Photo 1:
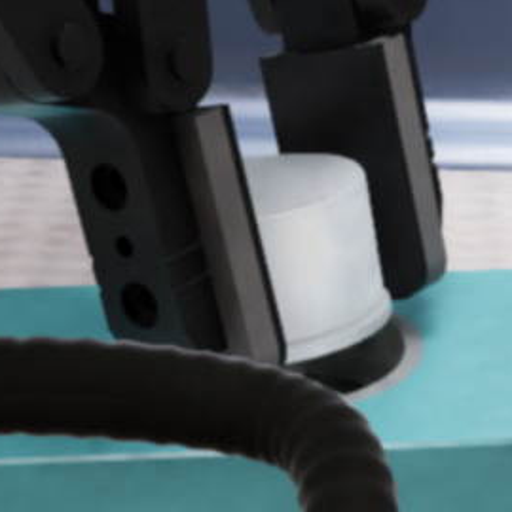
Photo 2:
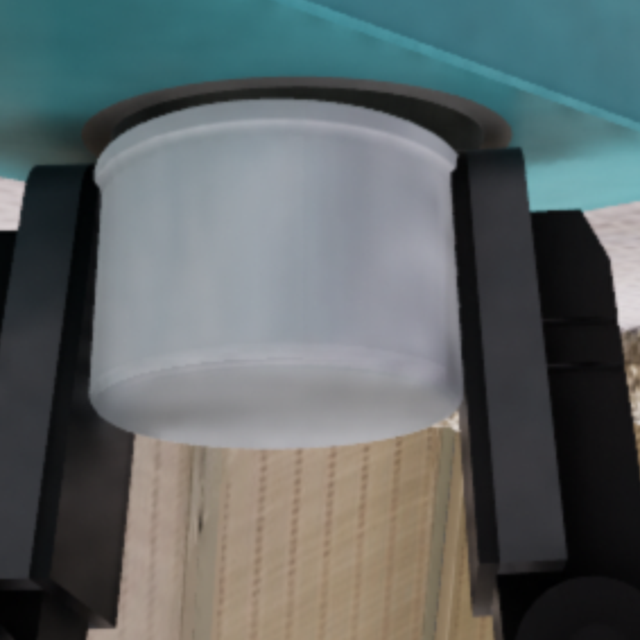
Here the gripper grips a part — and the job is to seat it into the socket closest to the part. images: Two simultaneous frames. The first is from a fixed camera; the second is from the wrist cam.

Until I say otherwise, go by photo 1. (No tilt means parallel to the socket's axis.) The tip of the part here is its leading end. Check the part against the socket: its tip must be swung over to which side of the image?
Left
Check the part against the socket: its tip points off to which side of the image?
Right
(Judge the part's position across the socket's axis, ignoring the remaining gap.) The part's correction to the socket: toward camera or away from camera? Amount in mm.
Away from camera, 0.9 mm.
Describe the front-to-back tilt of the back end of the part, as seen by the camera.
Leaning away from the camera
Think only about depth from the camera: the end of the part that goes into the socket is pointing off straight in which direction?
Toward the camera
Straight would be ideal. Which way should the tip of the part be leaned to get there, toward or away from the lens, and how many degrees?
Away from the lens, 7°
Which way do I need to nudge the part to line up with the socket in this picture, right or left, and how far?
Right, 1.4 mm
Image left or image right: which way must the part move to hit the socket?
Image right
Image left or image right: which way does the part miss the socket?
Image left
